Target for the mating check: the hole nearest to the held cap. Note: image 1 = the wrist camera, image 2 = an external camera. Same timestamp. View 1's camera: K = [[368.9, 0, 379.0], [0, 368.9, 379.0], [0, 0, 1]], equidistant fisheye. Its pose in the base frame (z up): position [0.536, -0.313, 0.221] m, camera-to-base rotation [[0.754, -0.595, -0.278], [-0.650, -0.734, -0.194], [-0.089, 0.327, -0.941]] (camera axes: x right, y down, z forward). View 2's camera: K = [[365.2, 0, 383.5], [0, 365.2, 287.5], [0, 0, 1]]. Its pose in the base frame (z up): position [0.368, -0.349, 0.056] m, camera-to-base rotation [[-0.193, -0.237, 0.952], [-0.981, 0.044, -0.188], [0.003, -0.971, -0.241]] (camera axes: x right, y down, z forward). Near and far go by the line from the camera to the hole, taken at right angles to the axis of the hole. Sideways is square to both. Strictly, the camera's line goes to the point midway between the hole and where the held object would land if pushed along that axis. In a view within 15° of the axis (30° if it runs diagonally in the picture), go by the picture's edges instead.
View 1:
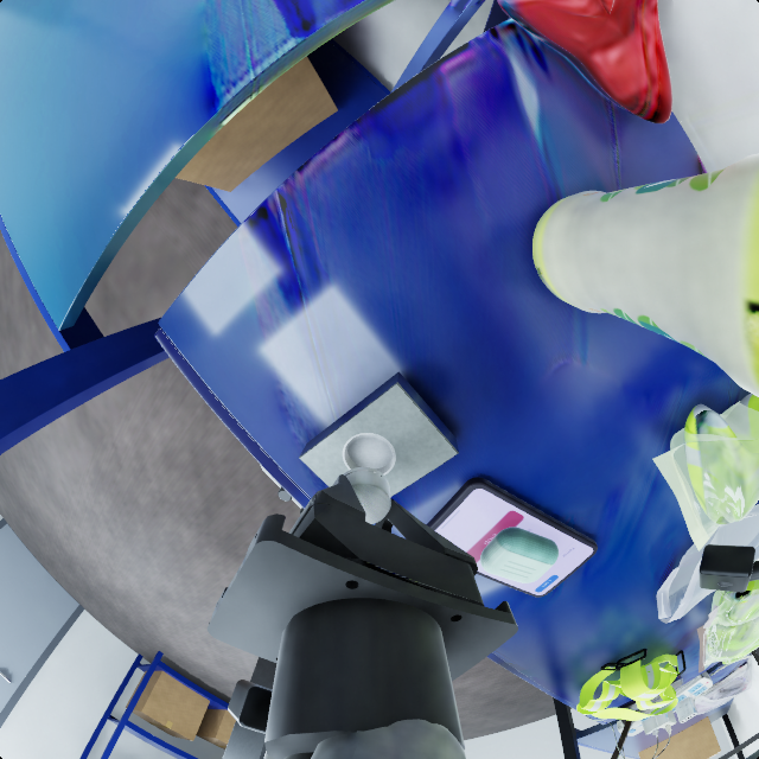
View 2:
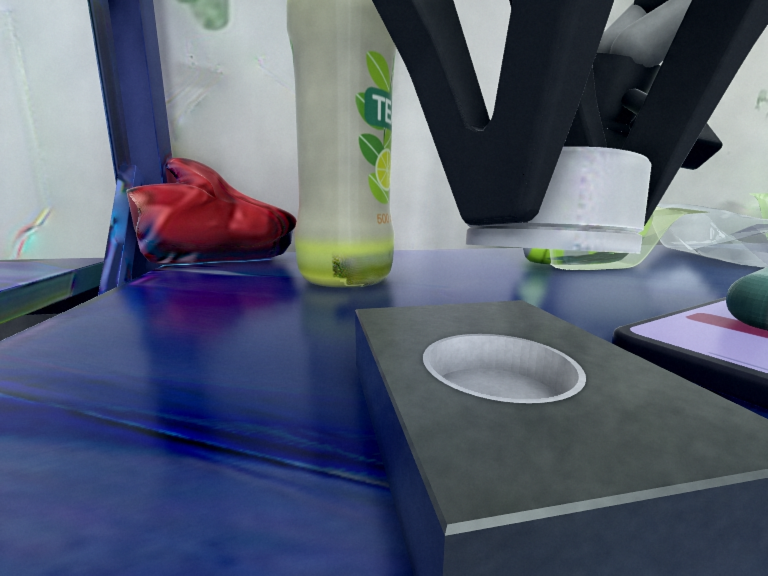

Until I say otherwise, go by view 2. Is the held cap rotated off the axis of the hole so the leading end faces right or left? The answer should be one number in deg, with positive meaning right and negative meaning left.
0
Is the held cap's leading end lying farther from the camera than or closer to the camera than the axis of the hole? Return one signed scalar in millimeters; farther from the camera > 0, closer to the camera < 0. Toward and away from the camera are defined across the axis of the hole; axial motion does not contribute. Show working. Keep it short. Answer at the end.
View 2: leading end at [545, 248], hole at [499, 361]
View 1: leading end at [363, 489], hole at [368, 456]
Let g be the gap along the axis, d the offset away from view 2's camera, and s the offset to the right in view 2
s ≈ 6.8 mm
In view 2 it looks 23.0 mm out along the axis: 0.91 g + 0.41 d - 0.02 s = 23.0
In view 1 it looks 1.1 mm across the axis (right is positive): 0.94 d + 0.34 s = 1.1
Solving: g = 26.0 mm, d = -1.3 mm
So: -1.3
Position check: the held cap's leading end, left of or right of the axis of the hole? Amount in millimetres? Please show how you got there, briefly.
Leading end at [545, 248], hole at [499, 361]
Gap along the axis ≈ 25.9 mm
Pushed straight in, it lands at [532, 369]
Its miss has a component of 33.2 px right
Scale that way ≈ 4.88 px/mm
Offset = 33.2 / 4.88 = 6.8 mm
So: 6.8 mm right
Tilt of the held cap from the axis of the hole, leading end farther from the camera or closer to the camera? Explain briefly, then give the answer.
If it were straight, the held cap would be seen about 83° from end-on
It's seen about 90° from end-on
Its back end leans 90 - 83 = 7° farther from the camera, so its leading end points closer to the camera
So: closer
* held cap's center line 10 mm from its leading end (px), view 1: [363, 499]
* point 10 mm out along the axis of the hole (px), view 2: [503, 319]
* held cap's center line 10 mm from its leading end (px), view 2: [550, 196]
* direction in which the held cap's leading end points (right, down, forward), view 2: [-0.05, 0.99, 0.13]
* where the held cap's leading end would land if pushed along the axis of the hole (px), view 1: [368, 465]
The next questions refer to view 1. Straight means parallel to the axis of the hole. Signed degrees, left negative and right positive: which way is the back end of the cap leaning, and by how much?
+7°
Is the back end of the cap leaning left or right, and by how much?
Right, 7°
